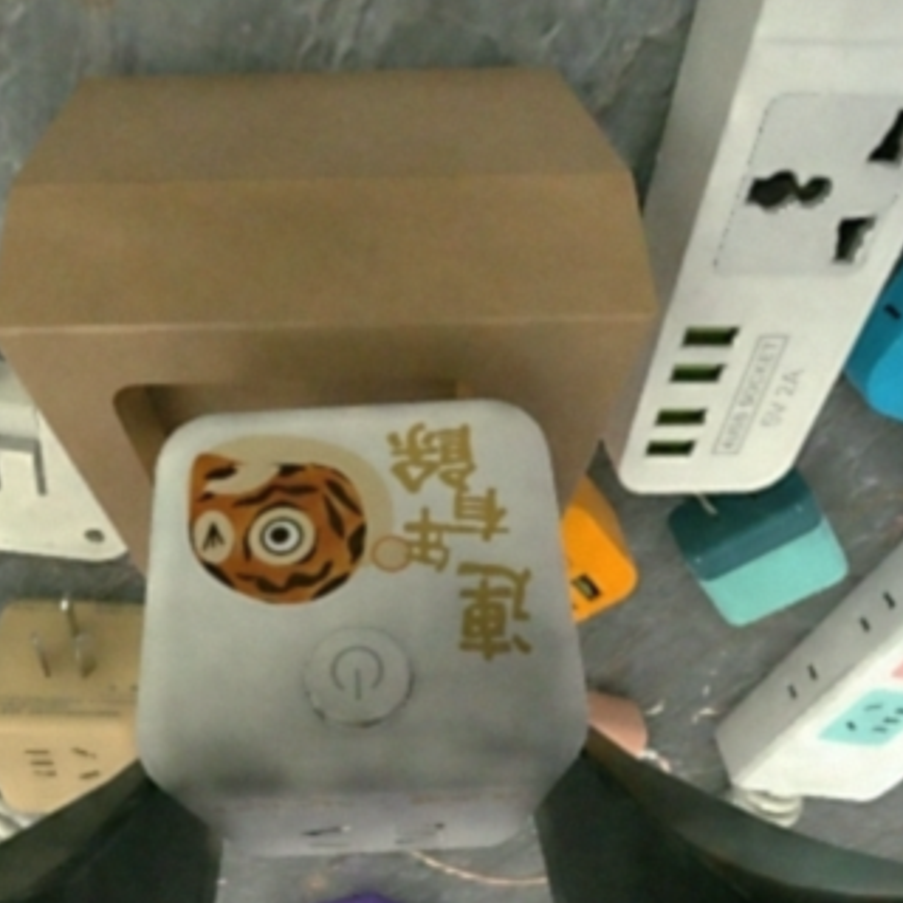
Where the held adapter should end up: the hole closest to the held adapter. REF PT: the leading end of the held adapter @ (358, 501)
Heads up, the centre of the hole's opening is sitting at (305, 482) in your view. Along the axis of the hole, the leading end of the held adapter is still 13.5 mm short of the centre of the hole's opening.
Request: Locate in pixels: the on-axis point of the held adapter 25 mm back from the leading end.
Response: (363, 629)

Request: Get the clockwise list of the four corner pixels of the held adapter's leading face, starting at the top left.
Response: (184, 407), (514, 389), (479, 567), (250, 579)

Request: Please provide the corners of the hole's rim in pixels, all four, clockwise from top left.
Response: (101, 385), (478, 376), (445, 548), (186, 555)

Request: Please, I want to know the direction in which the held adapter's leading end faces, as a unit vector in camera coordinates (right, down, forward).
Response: [-0.04, -0.92, 0.39]

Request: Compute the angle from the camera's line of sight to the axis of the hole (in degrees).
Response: 58

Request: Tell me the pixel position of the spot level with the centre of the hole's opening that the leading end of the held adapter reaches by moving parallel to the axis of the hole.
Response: (356, 437)

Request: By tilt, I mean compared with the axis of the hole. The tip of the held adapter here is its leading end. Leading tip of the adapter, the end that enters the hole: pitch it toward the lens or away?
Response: Toward the lens

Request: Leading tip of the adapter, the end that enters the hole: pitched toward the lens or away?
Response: Away

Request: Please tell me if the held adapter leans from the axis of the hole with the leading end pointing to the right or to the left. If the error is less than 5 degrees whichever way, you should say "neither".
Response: neither

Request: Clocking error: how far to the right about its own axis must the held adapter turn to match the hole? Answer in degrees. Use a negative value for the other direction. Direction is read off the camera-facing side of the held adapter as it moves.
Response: +2

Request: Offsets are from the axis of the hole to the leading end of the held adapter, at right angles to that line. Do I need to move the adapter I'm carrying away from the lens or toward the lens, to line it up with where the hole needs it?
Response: I need to move it away from the lens.

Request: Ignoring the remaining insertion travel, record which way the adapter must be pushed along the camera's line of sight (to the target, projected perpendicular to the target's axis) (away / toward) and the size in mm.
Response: Away, 15.3 mm
